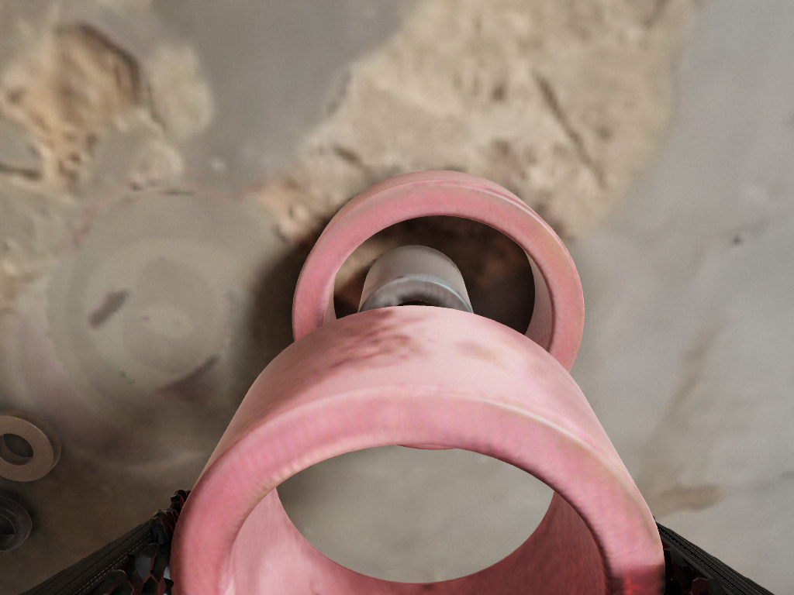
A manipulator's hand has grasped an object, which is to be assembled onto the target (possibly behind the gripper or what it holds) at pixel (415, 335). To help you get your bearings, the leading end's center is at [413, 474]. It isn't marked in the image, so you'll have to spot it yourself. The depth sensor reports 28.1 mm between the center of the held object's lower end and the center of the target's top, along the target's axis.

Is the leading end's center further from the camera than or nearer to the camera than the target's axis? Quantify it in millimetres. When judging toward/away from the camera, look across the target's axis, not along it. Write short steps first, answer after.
Leading end at [413, 474], target at [415, 335]
Gap along the axis ≈ 28.1 mm
Pushed straight on, it lands at [412, 397]
Its miss has a component of 61.7 px further from the camera
Scale that way ≈ 3.79 px/mm
Offset = 61.7 / 3.79 = 16.3 mm
So: further, 16.3 mm
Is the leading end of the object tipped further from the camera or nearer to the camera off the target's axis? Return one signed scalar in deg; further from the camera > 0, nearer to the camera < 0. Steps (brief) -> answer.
If it were straight, the object would be seen about 39° from end-on
It's seen about 38° from end-on
Its rear end leans 39 - 38 = 1° nearer to the camera, so its leading end points further from the camera
So: 1
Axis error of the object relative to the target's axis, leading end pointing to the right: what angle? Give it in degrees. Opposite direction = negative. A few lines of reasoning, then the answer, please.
Leading end at [413, 474]
20 mm back along its center line: [413, 557]
If it were straight, that would be at [415, 557]
The difference has a component of 1.4 px to the left
At about 6.39 px/mm, that's 1.4 / 6.39 = 0.2 mm
Its rear end leans asin(0.2 / 20) = 1° that way, so its leading end points to the right
So: 1
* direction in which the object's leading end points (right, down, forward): [0.03, -0.34, 0.94]
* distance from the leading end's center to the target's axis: 16.3 mm
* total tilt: 1°
